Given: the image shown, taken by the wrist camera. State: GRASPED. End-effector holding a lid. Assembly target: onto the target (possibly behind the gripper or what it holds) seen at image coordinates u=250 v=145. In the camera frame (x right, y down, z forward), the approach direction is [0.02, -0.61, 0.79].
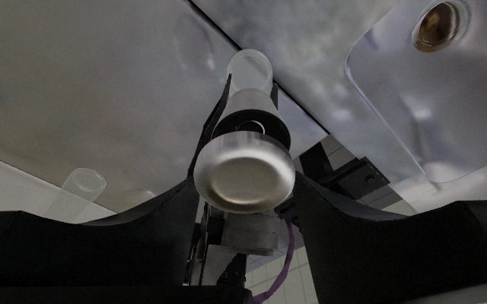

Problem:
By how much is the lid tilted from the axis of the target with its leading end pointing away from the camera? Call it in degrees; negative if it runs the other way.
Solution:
-1
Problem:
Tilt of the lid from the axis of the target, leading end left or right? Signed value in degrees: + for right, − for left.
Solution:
-1
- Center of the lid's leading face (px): (244, 171)
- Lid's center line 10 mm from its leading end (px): (244, 182)
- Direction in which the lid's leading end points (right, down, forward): [0.00, -0.63, 0.78]
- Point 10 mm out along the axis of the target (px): (251, 152)
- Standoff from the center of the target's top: 29.3 mm
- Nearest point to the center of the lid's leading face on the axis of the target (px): (251, 170)
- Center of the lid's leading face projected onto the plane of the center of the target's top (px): (244, 145)
